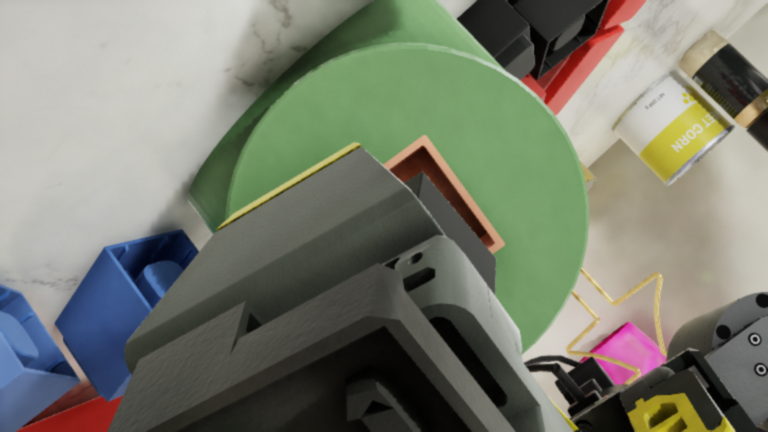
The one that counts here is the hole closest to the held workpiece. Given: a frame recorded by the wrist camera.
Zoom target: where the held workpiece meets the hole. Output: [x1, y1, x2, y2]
[240, 70, 560, 390]
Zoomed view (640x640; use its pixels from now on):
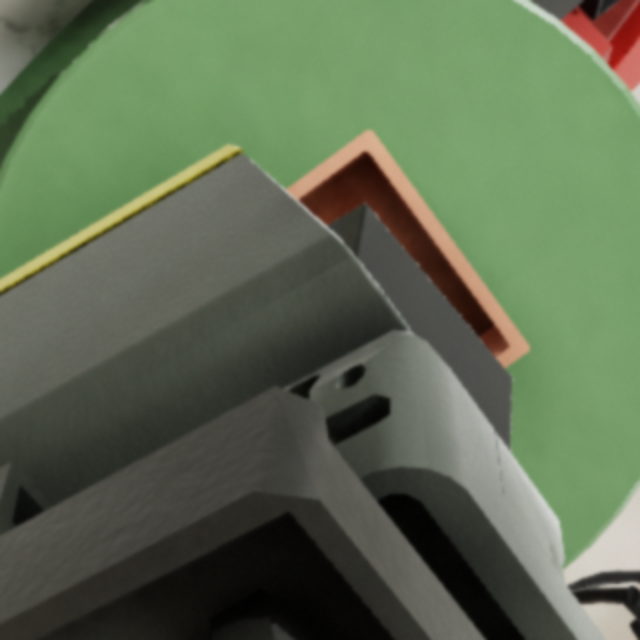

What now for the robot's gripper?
Swing the held workpiece's rear end 15° right and 17° to the near side, pivoting on its leading end. Then slide it straight in.

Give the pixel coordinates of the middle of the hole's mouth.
(338, 323)

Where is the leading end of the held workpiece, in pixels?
(341, 348)

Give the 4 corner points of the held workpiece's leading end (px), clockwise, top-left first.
(170, 318), (365, 201), (513, 378), (320, 477)

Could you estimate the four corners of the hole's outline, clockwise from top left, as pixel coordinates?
(161, 299), (366, 149), (511, 346), (311, 487)

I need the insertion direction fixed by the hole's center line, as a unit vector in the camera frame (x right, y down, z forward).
[-0.04, -0.25, 0.97]

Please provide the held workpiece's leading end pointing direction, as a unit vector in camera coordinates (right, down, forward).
[0.14, -0.56, 0.82]

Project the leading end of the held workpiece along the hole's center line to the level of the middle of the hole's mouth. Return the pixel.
(335, 324)
